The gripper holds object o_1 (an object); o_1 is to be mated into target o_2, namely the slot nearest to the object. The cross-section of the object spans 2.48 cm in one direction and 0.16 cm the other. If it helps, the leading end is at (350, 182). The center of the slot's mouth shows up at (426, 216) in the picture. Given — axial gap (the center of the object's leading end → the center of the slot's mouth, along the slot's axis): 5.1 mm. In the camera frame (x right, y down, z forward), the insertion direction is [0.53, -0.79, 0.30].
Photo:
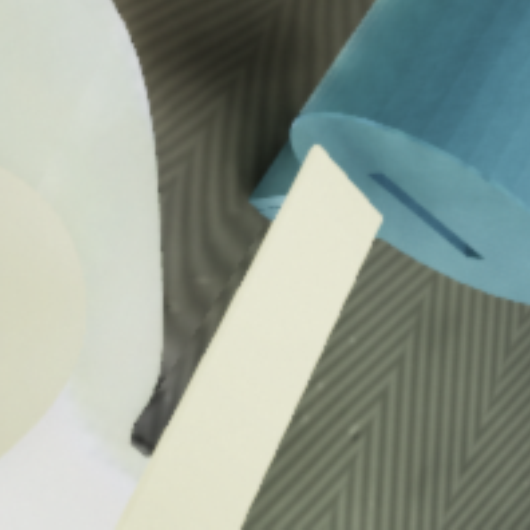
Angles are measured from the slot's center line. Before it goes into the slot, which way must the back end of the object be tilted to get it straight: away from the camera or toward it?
The back end must be tilted 3.7° away from the camera.
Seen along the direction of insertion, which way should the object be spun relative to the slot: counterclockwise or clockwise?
It should be spun counterclockwise.
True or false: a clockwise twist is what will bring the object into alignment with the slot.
False
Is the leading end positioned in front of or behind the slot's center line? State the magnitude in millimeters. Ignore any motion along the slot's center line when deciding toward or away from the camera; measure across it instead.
9.6 mm in front
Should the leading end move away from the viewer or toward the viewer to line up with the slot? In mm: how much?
9.6 mm away
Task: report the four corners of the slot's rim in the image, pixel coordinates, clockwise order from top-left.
(366, 173), (381, 172), (485, 259), (467, 257)
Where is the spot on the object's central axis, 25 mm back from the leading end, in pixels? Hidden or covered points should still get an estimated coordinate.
(291, 302)
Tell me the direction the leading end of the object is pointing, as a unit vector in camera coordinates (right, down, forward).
[0.44, -0.82, 0.37]
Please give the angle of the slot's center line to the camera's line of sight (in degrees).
71.8
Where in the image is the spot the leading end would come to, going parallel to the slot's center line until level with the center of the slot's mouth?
(364, 160)
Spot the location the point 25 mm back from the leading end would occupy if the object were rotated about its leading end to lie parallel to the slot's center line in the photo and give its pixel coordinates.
(278, 296)
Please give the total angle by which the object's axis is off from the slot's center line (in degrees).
7.0
